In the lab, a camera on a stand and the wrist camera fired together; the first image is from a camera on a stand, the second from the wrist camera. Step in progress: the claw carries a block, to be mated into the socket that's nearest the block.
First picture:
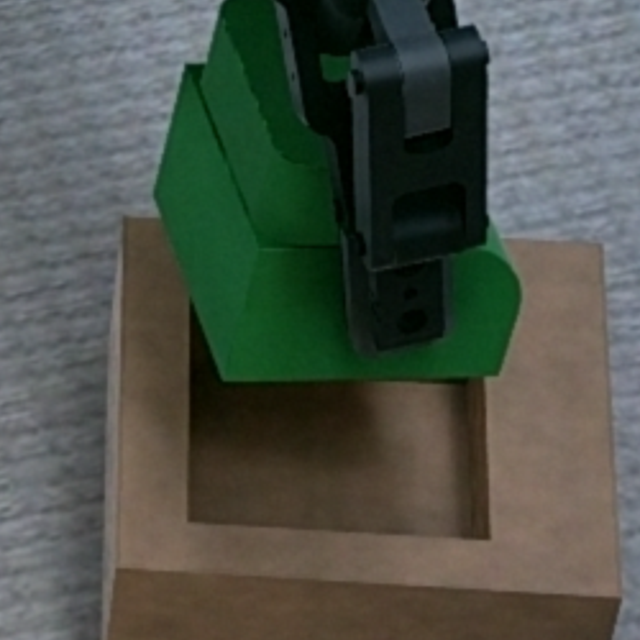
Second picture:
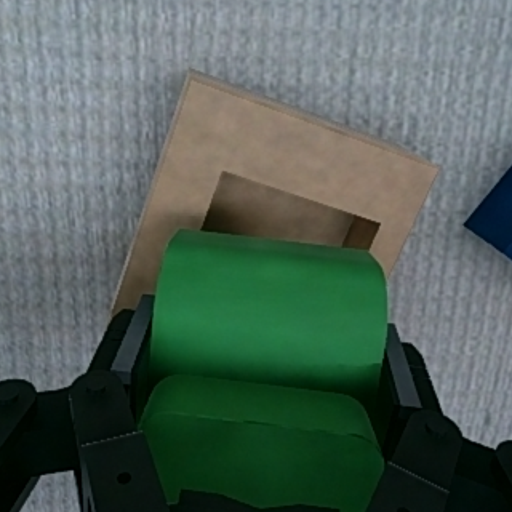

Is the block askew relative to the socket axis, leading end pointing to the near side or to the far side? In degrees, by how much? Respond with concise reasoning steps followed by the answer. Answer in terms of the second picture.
Leading end at (262, 330)
50 mm back along its center line: (262, 402)
If it were straight, that would be at (287, 431)
The difference has a component of 32.5 px to the near side
At about 3.33 px/mm, that's 32.5 / 3.33 = 9.8 mm
Its back end leans asin(9.8 / 50) = 11° that way, so its leading end points to the far side
Answer: 11 deg to the far side
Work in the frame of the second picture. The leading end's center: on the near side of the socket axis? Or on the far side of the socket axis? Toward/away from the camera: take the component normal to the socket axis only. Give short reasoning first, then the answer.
The second picture: leading end at (262, 330), socket at (273, 273)
The first picture: leading end at (323, 283), socket at (337, 413)
Let g be the gap along the axis, d the offset away from the second picture's camera, and s the offset to the right in the second picture
s ≈ -9.7 mm
In the second picture it looks 16.6 mm out along the axis: 0.44 g + 0.9 d + 0.05 s = 16.6
In the first picture it looks 27.5 mm out along the axis: 0.64 g - 0.54 d - 0.55 s = 27.5
Solving: g = 35.9 mm, d = 1.5 mm
Answer: far side
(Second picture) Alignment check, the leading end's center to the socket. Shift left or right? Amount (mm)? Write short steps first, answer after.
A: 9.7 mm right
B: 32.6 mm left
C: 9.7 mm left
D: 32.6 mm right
Leading end at (262, 330), socket at (273, 273)
Gap along the axis ≈ 36.0 mm
Pushed straight in, it lands at (250, 283)
Its miss has a component of 24.3 px left
Scale that way ≈ 2.51 px/mm
Offset = 24.3 / 2.51 = 9.7 mm
Answer: A
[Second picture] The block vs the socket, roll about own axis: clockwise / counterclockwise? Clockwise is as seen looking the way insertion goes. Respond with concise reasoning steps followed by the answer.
Across its leading end, its midline runs from (170, 318) to (355, 341)
Matched to the socket, that would run from (174, 298) to (349, 361)
So it's rolled about 13° counterclockwise
Answer: counterclockwise
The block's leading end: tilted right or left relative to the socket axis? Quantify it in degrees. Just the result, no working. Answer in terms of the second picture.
4 deg right
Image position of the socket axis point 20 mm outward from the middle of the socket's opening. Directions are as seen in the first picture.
(347, 356)
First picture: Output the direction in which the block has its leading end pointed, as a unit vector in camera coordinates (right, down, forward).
[-0.14, 0.73, 0.66]
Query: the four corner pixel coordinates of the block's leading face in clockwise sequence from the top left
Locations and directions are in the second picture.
(178, 228), (368, 250), (342, 427), (161, 405)
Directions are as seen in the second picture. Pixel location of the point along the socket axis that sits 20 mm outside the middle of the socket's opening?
(281, 296)
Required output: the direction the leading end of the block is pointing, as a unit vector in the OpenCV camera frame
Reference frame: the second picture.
[0.04, -0.14, 0.99]
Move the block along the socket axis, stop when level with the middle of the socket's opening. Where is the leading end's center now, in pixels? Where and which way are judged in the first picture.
(306, 387)
